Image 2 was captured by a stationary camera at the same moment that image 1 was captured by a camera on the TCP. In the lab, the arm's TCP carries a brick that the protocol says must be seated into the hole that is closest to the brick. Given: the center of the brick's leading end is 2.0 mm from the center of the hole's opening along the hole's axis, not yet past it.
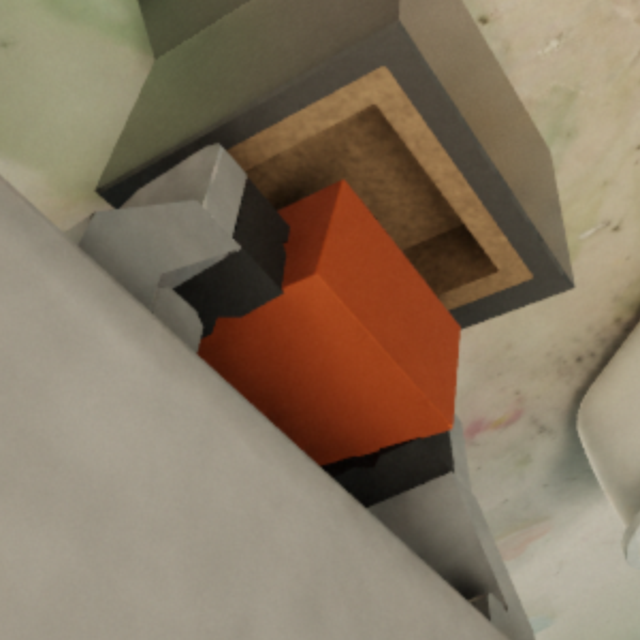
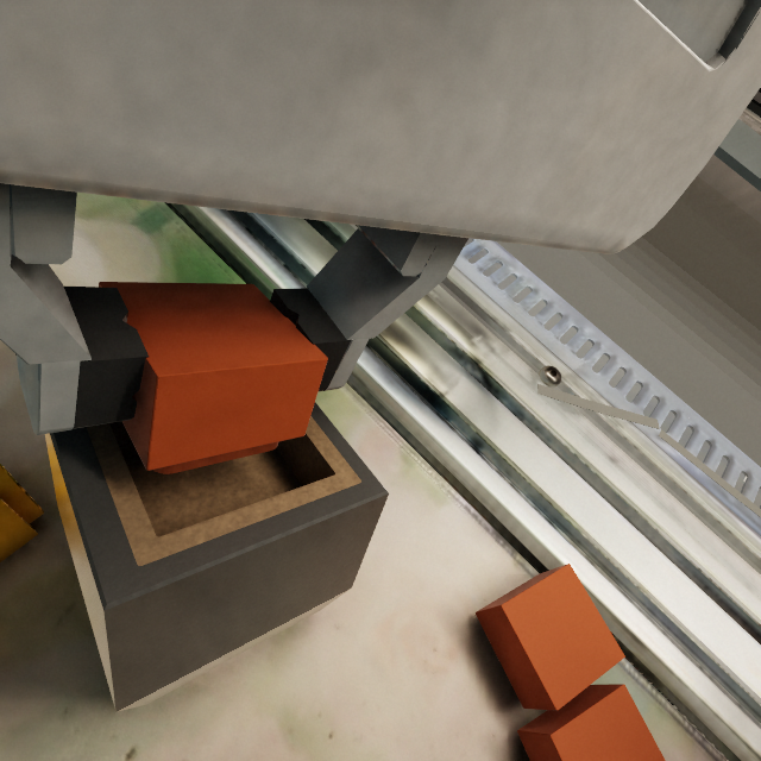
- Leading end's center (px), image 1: [326, 272]
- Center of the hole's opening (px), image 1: [340, 241]
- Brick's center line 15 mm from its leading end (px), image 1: [307, 342]
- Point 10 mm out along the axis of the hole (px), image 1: [335, 288]
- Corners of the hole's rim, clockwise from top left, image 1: [170, 209], [375, 103], [499, 271], [315, 343]
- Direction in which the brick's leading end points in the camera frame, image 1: [0.11, -0.67, 0.74]
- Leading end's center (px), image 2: [198, 421]
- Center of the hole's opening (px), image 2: [219, 439]
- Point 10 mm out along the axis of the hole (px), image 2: [222, 403]
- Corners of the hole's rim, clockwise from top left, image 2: [101, 404], [261, 373], [336, 474], [157, 537]
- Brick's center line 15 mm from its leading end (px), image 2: [208, 361]
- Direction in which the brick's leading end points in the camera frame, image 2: [-0.31, 0.82, 0.48]
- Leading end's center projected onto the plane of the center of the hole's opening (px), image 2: [197, 428]
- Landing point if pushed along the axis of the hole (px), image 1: [327, 263]
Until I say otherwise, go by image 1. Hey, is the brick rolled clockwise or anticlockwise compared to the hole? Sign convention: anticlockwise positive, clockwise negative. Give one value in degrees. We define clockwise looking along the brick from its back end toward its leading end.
1
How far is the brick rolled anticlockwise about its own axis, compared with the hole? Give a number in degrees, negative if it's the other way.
1
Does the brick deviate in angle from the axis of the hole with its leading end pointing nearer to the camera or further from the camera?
Further
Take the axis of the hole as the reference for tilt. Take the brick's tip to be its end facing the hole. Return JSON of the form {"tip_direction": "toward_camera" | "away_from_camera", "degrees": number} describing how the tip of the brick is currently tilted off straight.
{"tip_direction": "away_from_camera", "degrees": 3}
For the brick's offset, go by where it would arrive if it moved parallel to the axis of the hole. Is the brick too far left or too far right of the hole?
left
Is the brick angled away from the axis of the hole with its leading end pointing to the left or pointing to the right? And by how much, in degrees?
6 degrees right
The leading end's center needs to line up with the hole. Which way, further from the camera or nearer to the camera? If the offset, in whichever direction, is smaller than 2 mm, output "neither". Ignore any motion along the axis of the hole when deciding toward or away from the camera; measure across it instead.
Nearer
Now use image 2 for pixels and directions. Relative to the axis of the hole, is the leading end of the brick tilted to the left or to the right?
Left
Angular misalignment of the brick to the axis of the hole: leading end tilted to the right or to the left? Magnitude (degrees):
4 degrees left
